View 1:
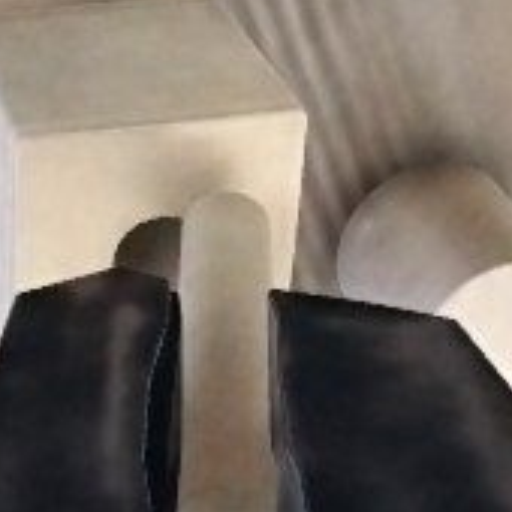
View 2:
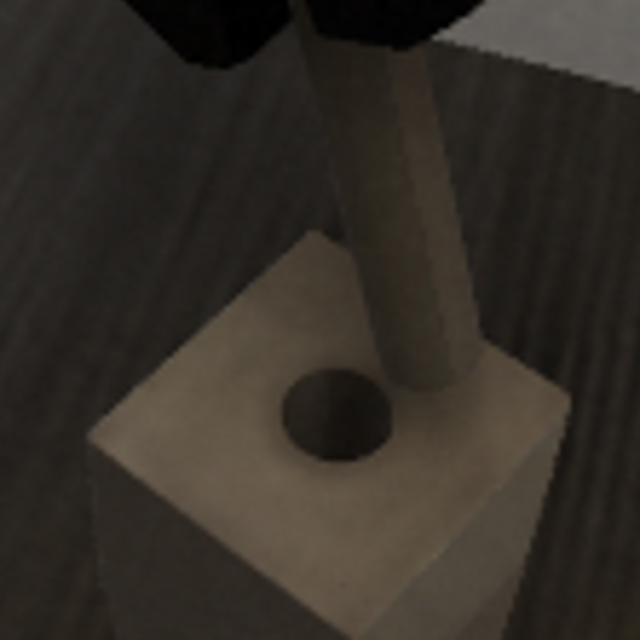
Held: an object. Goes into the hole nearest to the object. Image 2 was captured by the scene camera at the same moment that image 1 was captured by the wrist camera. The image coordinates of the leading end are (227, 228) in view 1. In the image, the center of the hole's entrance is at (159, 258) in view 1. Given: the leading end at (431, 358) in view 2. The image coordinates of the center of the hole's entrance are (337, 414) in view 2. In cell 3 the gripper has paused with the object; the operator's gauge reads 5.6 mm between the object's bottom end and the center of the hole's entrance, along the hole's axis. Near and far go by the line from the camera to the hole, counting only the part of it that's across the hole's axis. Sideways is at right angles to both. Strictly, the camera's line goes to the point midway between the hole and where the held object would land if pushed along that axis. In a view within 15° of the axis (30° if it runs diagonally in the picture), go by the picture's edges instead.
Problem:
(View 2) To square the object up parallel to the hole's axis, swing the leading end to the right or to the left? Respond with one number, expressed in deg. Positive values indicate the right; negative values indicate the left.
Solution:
-17

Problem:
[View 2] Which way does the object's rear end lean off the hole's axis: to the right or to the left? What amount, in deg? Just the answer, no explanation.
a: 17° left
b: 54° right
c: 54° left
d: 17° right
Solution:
a

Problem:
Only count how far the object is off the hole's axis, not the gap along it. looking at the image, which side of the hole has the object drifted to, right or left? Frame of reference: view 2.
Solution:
right

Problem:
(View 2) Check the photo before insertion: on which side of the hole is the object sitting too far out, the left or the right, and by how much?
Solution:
The right, 7.0 mm

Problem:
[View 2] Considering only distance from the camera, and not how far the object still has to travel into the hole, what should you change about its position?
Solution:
Move it closer to the camera

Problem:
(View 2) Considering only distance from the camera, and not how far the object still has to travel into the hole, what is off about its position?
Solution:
It is too far from the camera

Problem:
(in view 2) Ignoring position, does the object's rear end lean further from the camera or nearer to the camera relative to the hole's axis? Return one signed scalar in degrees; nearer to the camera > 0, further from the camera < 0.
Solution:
-11

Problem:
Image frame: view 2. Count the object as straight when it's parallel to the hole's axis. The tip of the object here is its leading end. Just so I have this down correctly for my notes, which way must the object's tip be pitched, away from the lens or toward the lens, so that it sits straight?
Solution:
Away
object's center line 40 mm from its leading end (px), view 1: (225, 484)
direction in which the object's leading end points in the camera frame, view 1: [0.02, -0.53, 0.85]
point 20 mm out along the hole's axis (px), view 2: (354, 259)
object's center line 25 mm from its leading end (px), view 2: (373, 101)
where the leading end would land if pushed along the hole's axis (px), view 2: (425, 398)
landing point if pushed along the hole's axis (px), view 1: (207, 199)

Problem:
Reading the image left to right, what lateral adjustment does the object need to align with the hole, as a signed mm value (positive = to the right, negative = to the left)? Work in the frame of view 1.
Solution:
-7.0 mm

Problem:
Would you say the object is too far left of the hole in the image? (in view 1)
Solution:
No
